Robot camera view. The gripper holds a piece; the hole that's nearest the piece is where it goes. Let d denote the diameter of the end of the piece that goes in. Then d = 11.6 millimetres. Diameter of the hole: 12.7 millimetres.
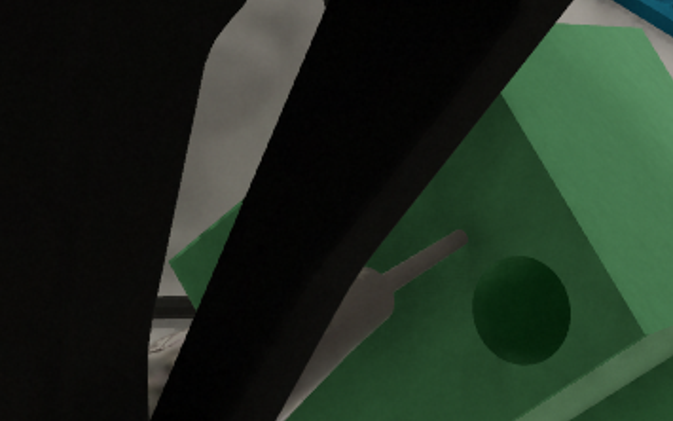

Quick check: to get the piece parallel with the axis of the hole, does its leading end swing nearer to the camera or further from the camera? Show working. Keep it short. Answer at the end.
Leading end at [460, 237]
20 mm back along its center line: [358, 301]
If it were straight, that would be at [367, 255]
The difference has a component of 23.7 px further from the camera
At about 7.93 px/mm, that's 23.7 / 7.93 = 3.0 mm
Its tail end leans asin(3.0 / 20) = 9° that way, so its leading end points nearer to the camera
=> Further
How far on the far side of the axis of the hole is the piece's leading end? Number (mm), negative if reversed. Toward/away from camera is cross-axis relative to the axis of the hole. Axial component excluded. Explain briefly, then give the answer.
Leading end at [460, 237], hole at [520, 310]
Gap along the axis ≈ 1.1 mm
Pushed straight in, it lands at [465, 236]
Its miss has a component of 36.8 px further from the camera
Scale that way ≈ 7.57 px/mm
Offset = 36.8 / 7.57 = 4.9 mm
=> 4.9
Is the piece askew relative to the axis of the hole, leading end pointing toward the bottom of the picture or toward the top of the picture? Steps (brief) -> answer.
Leading end at [460, 237]
20 mm back along its center line: [358, 301]
If it were straight, that would be at [367, 255]
The difference has a component of 42.3 px toward the bottom of the picture
At about 9.53 px/mm, that's 42.3 / 9.53 = 4.4 mm
Its tail end leans asin(4.4 / 20) = 13° that way, so its leading end points toward the top of the picture
=> Up
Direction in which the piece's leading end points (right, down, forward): [0.53, -0.41, 0.74]
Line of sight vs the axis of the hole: 28°
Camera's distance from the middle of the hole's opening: 18.2 cm
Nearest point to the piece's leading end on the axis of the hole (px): [516, 312]
